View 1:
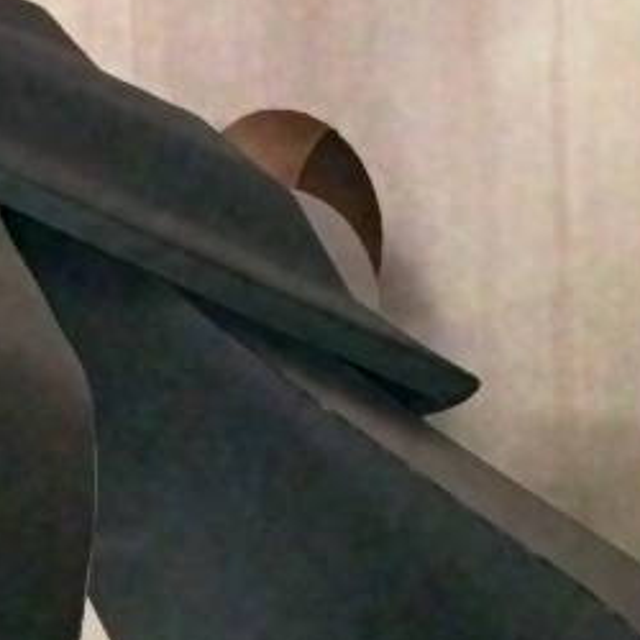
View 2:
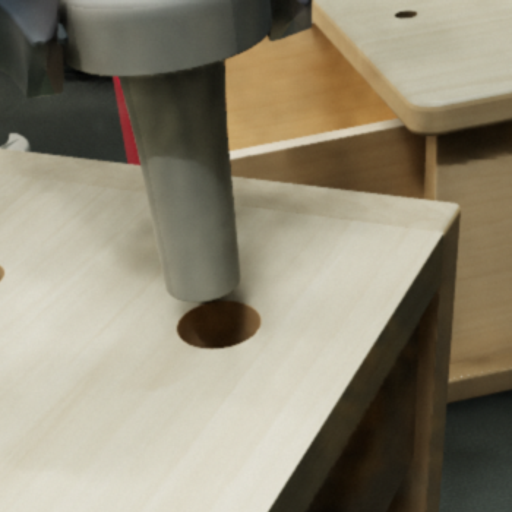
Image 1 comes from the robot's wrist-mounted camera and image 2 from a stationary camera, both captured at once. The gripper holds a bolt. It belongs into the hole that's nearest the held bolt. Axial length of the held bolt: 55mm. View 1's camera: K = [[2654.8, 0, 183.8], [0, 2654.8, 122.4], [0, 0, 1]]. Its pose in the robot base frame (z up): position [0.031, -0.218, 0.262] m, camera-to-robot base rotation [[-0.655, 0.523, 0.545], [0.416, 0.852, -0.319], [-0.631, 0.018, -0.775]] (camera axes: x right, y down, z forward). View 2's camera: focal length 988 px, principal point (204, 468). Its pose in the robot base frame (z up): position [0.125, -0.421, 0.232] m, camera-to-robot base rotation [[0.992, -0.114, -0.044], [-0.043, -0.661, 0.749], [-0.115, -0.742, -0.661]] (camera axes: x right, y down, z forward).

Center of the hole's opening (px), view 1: (278, 234)
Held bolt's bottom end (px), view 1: (284, 305)
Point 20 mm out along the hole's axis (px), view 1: (69, 252)
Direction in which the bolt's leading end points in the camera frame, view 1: [0.61, -0.03, 0.79]
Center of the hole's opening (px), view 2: (218, 324)
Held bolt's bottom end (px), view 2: (203, 283)
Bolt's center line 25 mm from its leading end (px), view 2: (184, 157)
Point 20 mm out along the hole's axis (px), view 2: (206, 228)
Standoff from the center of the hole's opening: 5.8 mm
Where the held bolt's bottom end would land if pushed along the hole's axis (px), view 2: (206, 308)
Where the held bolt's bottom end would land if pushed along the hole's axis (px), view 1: (340, 299)

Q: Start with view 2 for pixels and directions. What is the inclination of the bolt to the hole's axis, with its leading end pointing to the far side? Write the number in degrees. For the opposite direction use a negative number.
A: -1

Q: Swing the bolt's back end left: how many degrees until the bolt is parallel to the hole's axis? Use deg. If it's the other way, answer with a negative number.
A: -1

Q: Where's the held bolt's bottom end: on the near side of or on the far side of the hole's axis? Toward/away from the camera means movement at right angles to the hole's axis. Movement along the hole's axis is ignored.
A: Far side

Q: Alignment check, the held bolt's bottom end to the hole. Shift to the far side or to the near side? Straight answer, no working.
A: Near side
